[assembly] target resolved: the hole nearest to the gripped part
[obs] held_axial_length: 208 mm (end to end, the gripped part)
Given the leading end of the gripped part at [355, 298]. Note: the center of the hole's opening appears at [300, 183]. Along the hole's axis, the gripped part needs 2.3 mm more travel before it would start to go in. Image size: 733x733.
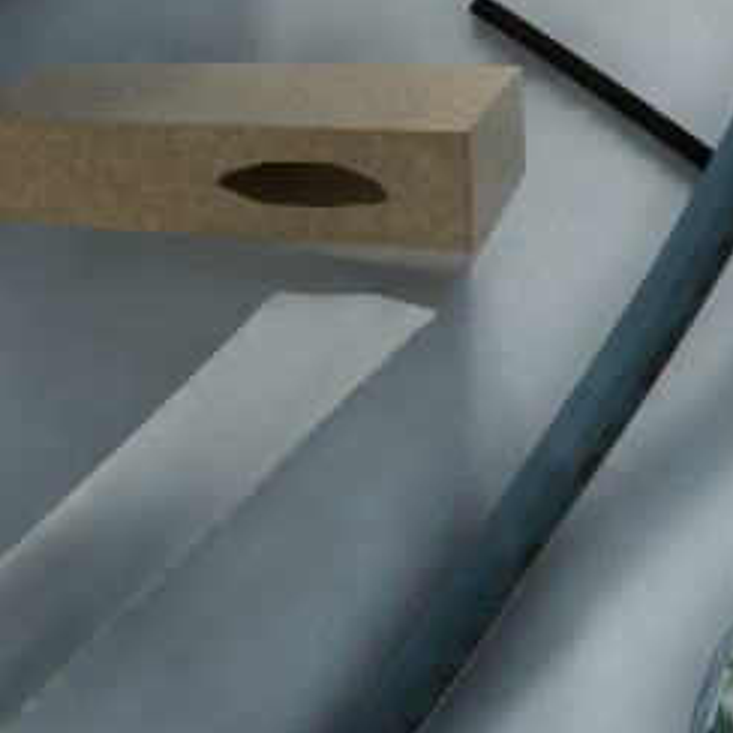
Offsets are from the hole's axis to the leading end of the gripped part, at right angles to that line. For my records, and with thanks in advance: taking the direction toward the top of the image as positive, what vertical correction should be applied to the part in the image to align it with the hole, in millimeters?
+8.4 mm

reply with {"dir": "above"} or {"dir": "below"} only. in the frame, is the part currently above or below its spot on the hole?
{"dir": "below"}

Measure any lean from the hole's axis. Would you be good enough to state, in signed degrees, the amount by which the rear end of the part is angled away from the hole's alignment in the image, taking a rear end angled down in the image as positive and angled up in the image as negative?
-3°

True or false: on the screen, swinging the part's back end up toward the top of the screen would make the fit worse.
True

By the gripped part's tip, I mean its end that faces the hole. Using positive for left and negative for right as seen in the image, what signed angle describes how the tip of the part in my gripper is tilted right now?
3°
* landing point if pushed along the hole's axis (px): [363, 289]
